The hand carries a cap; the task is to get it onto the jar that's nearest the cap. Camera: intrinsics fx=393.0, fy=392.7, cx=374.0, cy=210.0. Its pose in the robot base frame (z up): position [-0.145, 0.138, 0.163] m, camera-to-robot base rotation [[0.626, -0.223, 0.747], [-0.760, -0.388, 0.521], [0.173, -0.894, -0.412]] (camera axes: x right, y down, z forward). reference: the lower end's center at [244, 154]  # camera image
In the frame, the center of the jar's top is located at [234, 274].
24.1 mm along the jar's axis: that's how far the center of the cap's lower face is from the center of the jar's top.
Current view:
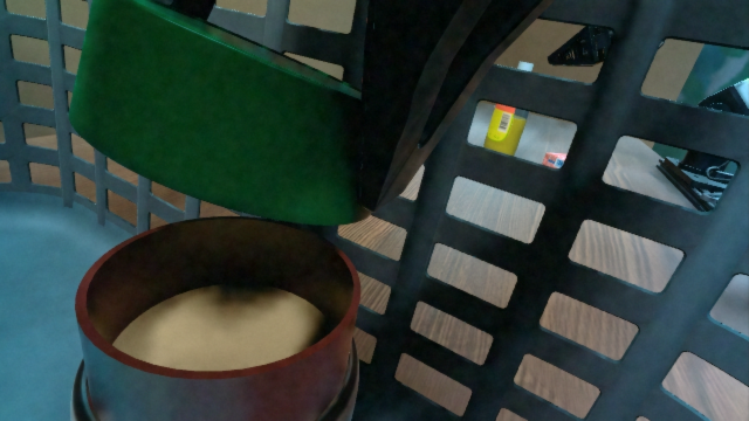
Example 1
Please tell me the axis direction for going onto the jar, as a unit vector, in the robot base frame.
[0.00, 0.00, -1.00]
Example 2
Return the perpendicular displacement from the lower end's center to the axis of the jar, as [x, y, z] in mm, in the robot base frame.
[-9.3, -11.6, 0.0]
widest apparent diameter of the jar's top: 288 px
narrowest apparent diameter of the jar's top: 162 px
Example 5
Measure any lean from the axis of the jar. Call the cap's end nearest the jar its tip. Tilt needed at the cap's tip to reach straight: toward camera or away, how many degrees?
Away, 2°
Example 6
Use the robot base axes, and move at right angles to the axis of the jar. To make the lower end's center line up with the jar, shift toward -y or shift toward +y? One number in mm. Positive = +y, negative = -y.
-12
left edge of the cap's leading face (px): [78, 102]
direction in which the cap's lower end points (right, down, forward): [-0.40, 0.87, 0.29]
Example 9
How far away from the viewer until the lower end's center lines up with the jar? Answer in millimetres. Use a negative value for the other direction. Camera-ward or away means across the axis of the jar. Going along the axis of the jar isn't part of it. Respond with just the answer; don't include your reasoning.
-15
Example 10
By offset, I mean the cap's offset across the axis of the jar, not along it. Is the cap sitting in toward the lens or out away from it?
out
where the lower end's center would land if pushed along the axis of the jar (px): [240, 241]
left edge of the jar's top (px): [81, 277]
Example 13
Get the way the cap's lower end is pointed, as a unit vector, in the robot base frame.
[-0.23, 0.11, -0.97]
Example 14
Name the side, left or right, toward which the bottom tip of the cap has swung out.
left
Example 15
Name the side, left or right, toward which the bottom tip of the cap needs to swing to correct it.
right
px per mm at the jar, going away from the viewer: 2.5
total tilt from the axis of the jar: 15 deg
